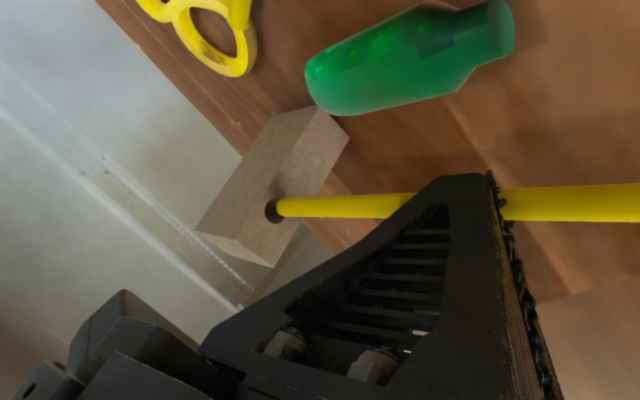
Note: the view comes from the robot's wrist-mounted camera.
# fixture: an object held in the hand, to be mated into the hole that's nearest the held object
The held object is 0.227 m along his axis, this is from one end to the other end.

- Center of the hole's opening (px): (275, 211)
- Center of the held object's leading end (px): (281, 207)
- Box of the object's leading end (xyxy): [274, 199, 287, 215]
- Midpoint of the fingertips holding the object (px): (469, 188)
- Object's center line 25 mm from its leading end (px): (319, 207)
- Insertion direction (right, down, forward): [-0.62, -0.03, 0.78]
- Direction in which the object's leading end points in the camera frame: [-0.66, 0.01, 0.75]
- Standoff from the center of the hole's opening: 0.0014 m
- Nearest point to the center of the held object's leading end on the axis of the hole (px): (277, 211)
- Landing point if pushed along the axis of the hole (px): (279, 207)
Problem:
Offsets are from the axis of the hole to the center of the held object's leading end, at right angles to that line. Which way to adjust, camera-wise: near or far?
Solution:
Near.
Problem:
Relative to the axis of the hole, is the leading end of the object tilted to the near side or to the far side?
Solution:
Near side
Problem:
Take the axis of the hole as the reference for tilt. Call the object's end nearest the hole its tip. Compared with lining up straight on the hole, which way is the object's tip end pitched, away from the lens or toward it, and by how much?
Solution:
Toward the lens, 3°
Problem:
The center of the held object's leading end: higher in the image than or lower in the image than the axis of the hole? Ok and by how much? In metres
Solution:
Higher, 0.0019 m
